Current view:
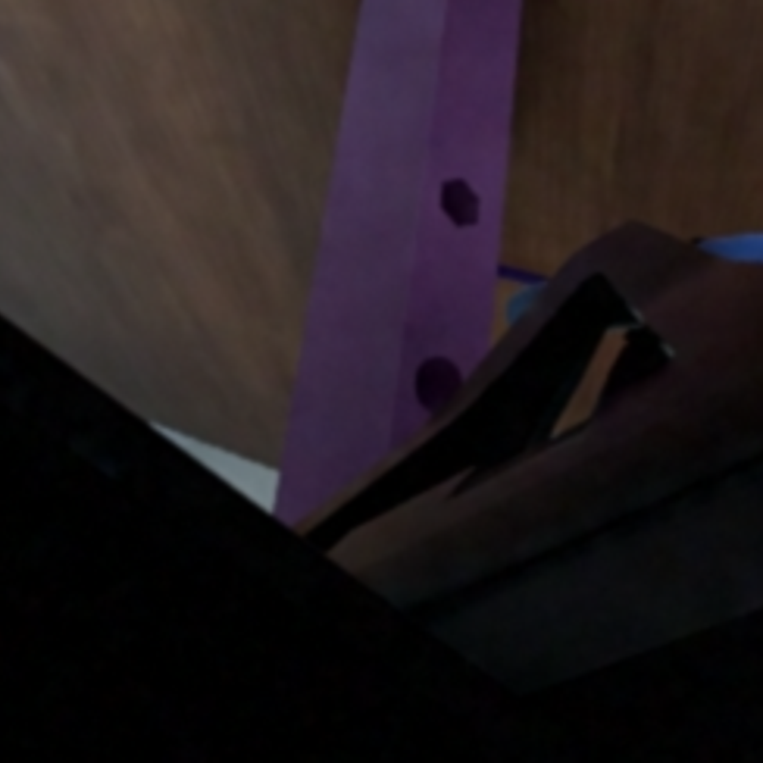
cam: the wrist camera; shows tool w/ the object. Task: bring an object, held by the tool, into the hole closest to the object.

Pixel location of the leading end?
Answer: (526, 314)
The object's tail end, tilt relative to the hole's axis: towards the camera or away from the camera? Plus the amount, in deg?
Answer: towards, 6°
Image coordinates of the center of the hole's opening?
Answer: (440, 385)
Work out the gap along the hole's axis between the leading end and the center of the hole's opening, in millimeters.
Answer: 30.4 mm
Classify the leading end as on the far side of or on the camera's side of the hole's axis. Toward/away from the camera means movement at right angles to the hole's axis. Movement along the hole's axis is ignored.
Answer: camera's side
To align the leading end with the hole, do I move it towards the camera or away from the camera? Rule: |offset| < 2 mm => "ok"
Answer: away
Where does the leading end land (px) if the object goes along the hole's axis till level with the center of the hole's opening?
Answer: (417, 347)
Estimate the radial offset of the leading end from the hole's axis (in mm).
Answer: 8.7 mm
